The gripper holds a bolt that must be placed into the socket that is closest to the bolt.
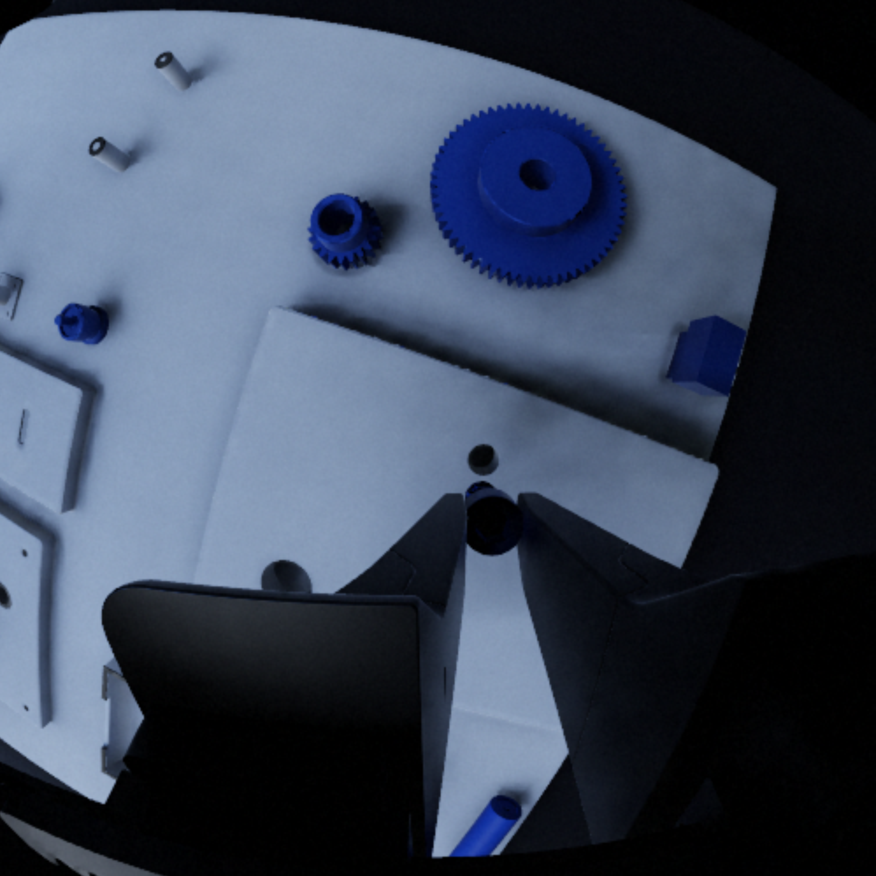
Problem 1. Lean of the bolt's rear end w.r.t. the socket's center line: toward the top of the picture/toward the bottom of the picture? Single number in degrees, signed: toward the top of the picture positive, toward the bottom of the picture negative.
0
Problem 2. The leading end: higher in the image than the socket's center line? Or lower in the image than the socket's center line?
lower
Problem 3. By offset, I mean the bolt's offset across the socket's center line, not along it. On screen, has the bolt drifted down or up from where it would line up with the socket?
Down
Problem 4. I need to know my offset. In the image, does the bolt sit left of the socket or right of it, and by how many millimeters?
Left of it, 2.1 mm
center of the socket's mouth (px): (483, 459)
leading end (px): (481, 496)
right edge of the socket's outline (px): (499, 459)
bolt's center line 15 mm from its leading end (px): (486, 510)
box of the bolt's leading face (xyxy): [465, 480, 497, 512]
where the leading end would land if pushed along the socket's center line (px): (476, 483)
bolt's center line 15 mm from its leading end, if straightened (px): (486, 510)
